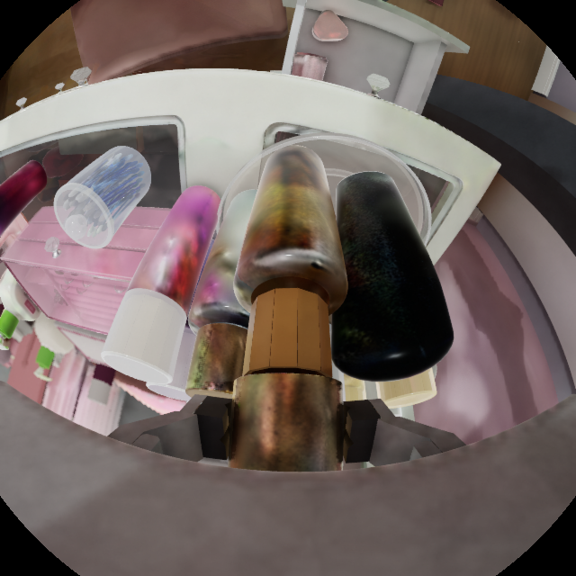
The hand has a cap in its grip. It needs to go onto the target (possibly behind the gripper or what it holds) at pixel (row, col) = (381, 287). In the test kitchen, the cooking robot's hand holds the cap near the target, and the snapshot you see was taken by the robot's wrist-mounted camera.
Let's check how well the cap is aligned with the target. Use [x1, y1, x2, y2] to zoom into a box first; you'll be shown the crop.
[220, 340, 390, 510]
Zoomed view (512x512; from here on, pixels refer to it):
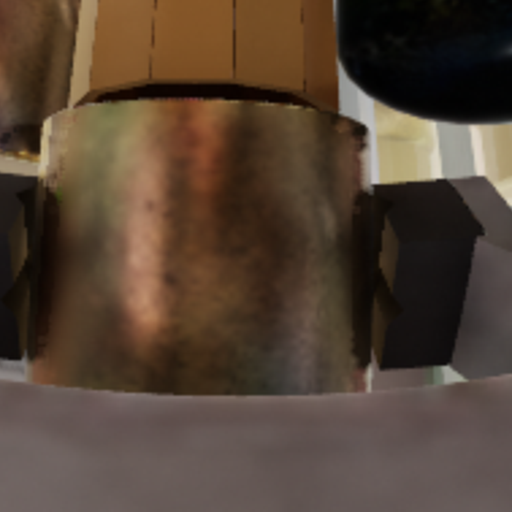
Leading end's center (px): [206, 138]
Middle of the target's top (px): [205, 125]
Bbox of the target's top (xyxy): [69, 78, 339, 158]
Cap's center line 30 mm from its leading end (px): [199, 378]
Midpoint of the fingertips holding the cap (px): [204, 228]
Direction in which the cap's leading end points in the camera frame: [0.03, -0.82, 0.57]
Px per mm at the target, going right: 8.0
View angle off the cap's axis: 78°
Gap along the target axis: 2 mm
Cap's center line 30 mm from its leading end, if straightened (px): [201, 380]
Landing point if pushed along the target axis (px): [207, 122]
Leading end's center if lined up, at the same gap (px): [204, 141]
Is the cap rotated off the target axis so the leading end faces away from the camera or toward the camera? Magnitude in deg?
Toward, 5°
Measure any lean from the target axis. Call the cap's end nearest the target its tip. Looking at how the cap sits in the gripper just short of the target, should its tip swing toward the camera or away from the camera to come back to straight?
Its tip should swing 5° away from the camera.
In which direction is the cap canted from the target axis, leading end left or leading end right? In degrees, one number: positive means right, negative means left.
0
